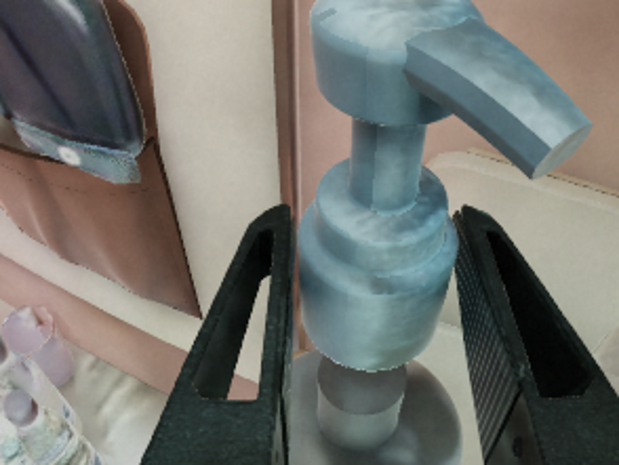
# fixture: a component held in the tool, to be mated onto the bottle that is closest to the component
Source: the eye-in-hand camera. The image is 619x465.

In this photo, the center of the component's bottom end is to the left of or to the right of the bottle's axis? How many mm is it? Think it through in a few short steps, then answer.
Lower end at [370, 312], bottle at [362, 374]
Gap along the axis ≈ 32.2 mm
Pushed straight on, it lands at [361, 380]
Its miss has a component of 0.2 px to the left
Scale that way ≈ 3.83 px/mm
Offset = 0.2 / 3.83 = 0.1 mm
So: Left, 0.1 mm
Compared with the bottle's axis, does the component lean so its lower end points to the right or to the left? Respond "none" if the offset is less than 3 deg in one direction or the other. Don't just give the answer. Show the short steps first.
Lower end at [370, 312]
50 mm back along its center line: [389, 124]
If it were straight, that would be at [390, 125]
The difference has a component of 1.2 px to the left
At about 6.53 px/mm, that's 1.2 / 6.53 = 0.2 mm
Its top leans asin(0.2 / 50) = 0° that way
So: none
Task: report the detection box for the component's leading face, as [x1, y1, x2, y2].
[301, 260, 437, 372]
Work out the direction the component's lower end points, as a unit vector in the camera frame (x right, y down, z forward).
[-0.02, 0.74, 0.68]
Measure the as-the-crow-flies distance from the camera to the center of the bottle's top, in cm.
15.3 cm
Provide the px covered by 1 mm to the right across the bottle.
3.8
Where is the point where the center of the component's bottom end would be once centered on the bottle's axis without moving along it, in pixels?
[371, 305]
